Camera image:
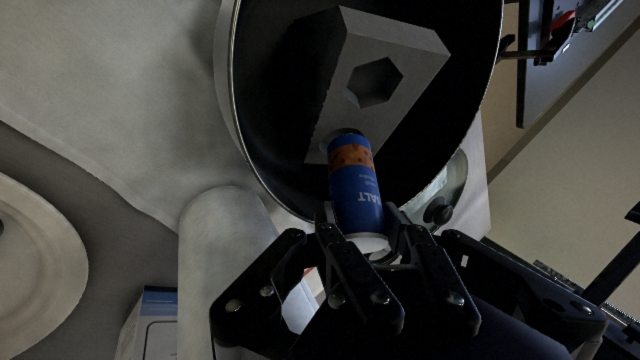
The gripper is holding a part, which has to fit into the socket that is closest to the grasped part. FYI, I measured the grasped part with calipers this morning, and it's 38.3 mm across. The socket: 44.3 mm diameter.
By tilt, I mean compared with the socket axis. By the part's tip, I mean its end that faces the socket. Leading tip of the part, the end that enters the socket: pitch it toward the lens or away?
Toward the lens
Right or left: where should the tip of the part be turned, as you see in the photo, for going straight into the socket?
left
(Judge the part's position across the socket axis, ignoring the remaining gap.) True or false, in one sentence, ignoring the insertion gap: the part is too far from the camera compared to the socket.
False, it is not too far from the camera.
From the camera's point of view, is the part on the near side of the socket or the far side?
The near side.
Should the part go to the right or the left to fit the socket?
It should go to the left.
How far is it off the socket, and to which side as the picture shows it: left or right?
5 mm to the right
